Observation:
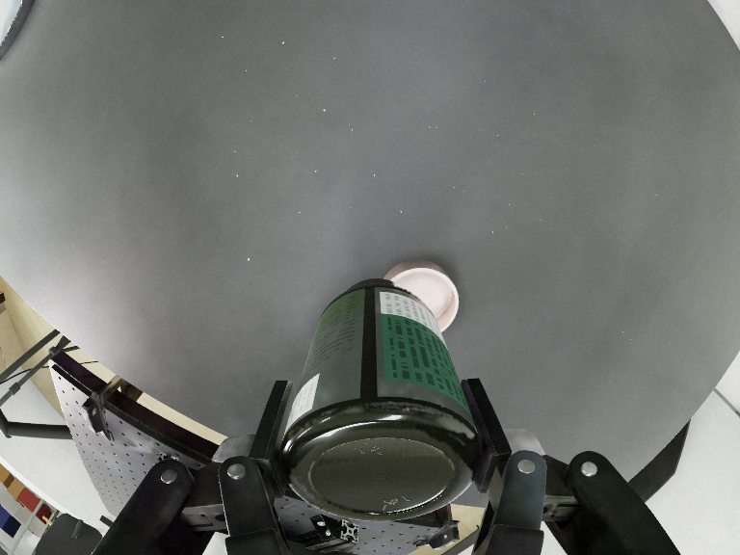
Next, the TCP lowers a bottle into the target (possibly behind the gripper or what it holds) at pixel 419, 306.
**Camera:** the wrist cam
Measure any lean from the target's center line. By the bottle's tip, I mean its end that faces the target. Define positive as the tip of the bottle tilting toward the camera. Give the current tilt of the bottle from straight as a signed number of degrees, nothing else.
-2
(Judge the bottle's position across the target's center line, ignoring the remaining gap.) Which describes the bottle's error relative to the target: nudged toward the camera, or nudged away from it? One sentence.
It's nudged toward the camera.
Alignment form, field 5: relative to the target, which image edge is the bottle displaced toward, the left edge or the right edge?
Left edge
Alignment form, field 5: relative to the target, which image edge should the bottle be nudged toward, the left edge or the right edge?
Right edge
